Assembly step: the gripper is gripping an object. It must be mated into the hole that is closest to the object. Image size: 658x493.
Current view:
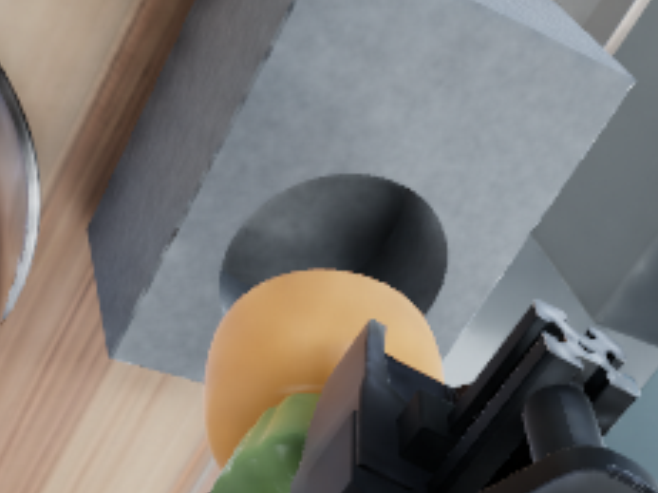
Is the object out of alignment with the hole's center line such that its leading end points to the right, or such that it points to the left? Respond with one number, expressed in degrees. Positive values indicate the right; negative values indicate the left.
11
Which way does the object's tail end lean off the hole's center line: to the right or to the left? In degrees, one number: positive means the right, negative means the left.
-11
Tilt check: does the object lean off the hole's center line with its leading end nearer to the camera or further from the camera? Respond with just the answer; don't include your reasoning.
further
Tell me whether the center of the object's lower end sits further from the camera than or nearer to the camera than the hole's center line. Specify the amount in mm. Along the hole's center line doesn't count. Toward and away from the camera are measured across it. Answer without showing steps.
nearer, 5.2 mm
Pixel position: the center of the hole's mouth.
(335, 276)
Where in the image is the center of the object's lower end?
(323, 365)
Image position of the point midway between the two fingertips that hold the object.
(331, 459)
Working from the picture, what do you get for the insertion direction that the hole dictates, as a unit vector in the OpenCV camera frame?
[-0.23, -0.60, 0.77]
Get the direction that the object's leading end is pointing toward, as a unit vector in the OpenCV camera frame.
[0.01, -0.52, 0.85]
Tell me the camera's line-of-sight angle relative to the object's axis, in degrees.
32 degrees
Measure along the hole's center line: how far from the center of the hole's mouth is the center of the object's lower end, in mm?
27.9 mm
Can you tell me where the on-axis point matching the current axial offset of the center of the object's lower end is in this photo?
(377, 368)
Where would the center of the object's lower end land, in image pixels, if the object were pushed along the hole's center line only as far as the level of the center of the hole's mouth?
(287, 272)
